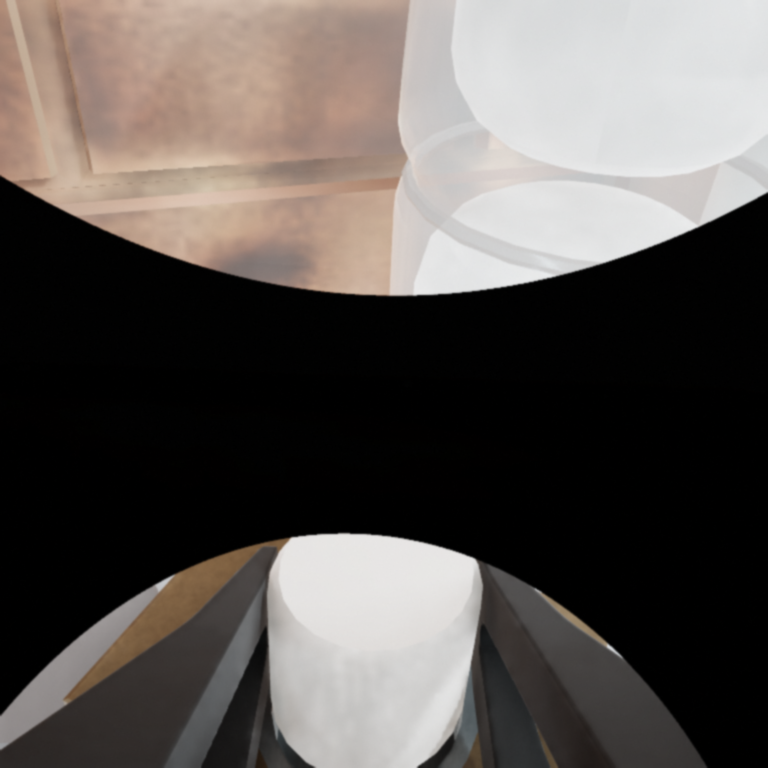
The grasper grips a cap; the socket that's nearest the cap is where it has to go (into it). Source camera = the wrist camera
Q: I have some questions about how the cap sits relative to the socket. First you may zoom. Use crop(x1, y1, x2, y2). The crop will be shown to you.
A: crop(220, 428, 560, 768)
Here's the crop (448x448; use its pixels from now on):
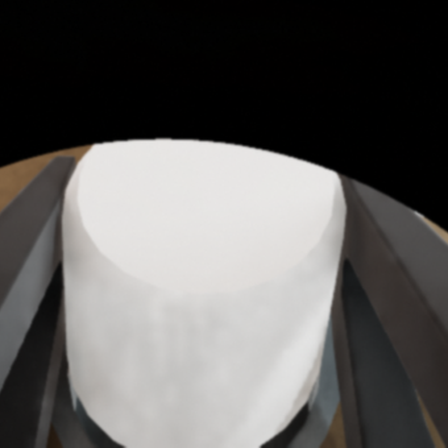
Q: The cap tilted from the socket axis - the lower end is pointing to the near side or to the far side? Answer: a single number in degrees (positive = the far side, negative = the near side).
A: -7
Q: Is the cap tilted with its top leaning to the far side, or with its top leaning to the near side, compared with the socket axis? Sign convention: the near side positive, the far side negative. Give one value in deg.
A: -7
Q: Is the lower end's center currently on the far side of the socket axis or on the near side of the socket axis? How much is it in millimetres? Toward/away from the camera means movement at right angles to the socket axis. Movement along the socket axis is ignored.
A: near side, 0.3 mm
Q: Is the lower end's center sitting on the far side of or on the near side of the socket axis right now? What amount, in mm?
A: near side, 0.3 mm
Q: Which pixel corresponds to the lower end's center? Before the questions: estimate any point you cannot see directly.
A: [196, 331]
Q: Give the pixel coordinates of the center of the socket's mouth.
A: [196, 348]
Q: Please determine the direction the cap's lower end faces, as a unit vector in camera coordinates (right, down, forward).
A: [-0.05, 0.86, 0.51]
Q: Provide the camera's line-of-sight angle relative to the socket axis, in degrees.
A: 29°
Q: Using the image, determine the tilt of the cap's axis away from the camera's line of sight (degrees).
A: 36°
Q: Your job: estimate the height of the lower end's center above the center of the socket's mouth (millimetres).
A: 5.0 mm
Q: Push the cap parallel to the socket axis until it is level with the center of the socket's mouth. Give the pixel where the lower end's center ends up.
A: [195, 350]
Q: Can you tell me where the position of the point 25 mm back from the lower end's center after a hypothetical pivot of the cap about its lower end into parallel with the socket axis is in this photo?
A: [203, 225]
